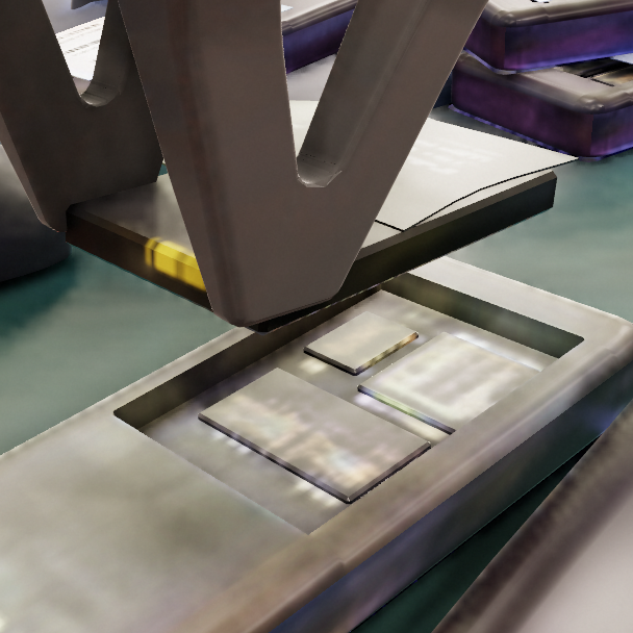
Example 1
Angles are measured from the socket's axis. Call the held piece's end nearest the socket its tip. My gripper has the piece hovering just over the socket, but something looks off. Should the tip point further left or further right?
Further right.

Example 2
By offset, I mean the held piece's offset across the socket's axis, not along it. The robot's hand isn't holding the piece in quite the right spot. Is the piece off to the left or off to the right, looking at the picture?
It's off to the left.

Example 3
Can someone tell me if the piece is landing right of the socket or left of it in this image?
It's landing left of it.

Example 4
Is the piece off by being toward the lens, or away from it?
Toward the lens, 3 mm.

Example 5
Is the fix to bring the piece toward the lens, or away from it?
Away from the lens, 3 mm.

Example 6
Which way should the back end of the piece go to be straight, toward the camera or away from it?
Toward the camera, by 4°.

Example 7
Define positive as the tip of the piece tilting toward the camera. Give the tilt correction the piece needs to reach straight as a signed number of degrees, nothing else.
-4

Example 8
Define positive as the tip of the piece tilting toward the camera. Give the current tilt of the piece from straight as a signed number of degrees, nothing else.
4
